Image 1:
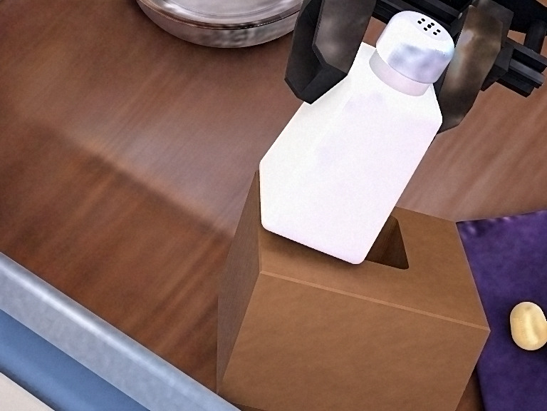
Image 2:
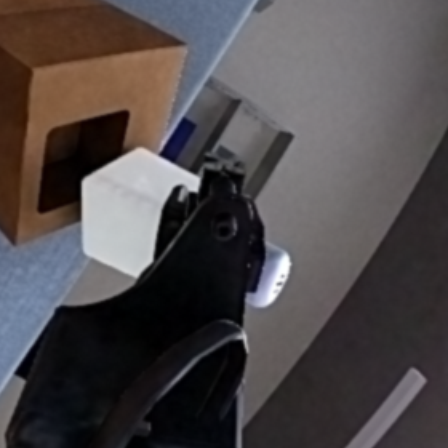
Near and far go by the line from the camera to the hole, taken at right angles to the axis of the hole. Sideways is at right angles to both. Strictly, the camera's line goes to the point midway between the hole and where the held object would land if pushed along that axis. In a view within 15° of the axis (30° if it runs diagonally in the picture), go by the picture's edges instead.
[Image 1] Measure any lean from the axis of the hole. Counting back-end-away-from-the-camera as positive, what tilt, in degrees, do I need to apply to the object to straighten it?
6 degrees
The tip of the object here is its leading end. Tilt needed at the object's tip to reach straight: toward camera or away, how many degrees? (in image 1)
Toward, 6°
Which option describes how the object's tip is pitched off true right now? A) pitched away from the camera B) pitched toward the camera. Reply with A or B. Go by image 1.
A
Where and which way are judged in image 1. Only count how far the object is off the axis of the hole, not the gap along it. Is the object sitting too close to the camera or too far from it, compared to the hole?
Too close
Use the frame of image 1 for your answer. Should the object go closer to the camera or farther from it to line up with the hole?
Farther
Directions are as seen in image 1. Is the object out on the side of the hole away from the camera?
No
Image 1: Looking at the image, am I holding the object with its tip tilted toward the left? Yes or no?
Yes
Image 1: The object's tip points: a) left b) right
a
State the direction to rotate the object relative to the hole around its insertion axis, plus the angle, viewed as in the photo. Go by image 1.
clockwise, 4°
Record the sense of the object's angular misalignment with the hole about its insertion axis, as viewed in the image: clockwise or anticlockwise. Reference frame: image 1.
anticlockwise
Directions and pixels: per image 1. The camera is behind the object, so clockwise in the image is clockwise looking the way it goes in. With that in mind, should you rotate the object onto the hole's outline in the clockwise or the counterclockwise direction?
Rotate it in the clockwise direction.
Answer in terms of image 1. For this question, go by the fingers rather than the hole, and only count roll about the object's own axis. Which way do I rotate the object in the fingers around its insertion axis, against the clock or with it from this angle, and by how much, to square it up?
With the clock, 7°
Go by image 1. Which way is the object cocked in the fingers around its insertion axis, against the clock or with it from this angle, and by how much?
Against the clock, 7°
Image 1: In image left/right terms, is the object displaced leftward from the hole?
Yes
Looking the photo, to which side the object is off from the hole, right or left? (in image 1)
Left
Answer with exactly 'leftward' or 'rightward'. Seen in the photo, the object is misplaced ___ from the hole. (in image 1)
leftward
